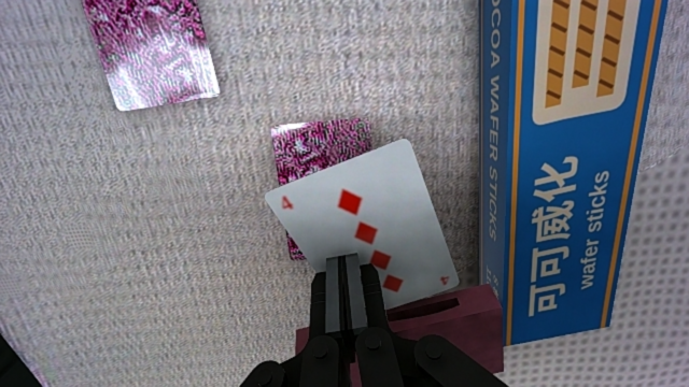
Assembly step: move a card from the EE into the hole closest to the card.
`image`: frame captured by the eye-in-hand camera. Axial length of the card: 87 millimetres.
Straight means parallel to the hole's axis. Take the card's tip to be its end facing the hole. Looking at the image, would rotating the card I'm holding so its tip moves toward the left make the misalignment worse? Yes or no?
No
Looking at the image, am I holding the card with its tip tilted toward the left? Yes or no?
No
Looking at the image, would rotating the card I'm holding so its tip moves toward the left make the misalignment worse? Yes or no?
No
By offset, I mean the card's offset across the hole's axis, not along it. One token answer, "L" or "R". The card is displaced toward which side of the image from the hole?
R
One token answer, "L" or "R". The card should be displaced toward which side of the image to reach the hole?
L
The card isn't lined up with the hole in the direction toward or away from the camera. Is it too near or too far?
Too far
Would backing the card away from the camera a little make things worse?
Yes
